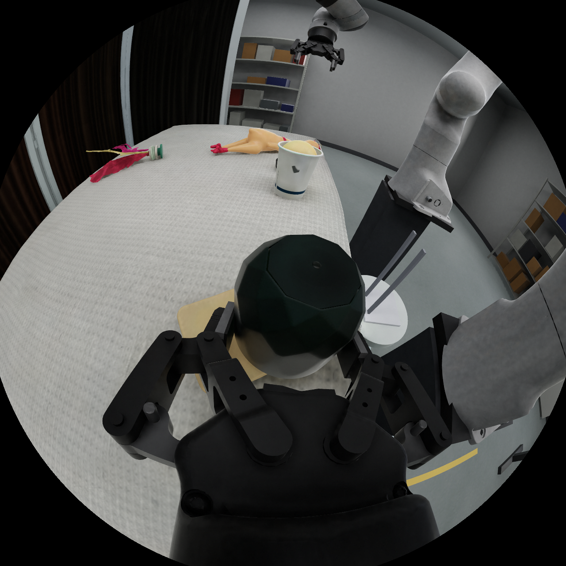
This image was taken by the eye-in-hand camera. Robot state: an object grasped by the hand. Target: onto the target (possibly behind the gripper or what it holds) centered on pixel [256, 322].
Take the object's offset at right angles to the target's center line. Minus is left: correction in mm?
-22.4 mm
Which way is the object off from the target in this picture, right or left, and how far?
Right, 22.4 mm
